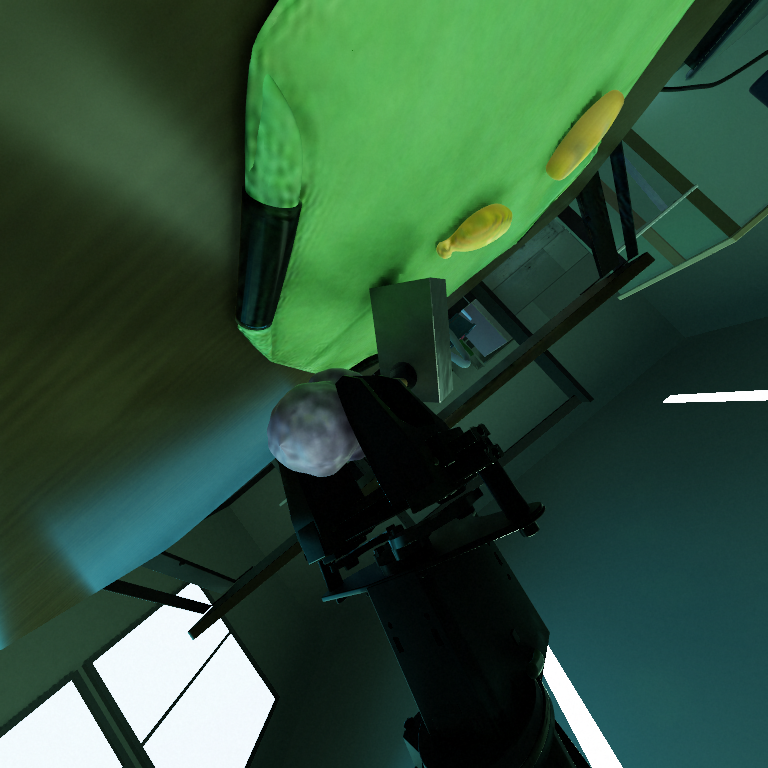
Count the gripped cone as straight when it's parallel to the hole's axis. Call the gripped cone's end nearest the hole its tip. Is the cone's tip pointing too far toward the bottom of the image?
Yes

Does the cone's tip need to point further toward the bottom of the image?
No

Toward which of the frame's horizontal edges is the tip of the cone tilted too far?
Toward the bottom edge

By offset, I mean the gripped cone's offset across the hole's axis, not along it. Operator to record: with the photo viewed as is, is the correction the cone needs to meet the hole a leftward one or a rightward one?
Leftward

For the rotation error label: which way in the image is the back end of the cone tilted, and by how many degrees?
Left, 2.2°

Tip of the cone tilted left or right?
Right

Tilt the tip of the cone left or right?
Left

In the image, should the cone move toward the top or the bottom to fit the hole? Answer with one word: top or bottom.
top

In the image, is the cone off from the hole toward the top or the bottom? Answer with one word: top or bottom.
bottom

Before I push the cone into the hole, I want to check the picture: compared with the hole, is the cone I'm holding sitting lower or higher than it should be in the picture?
lower
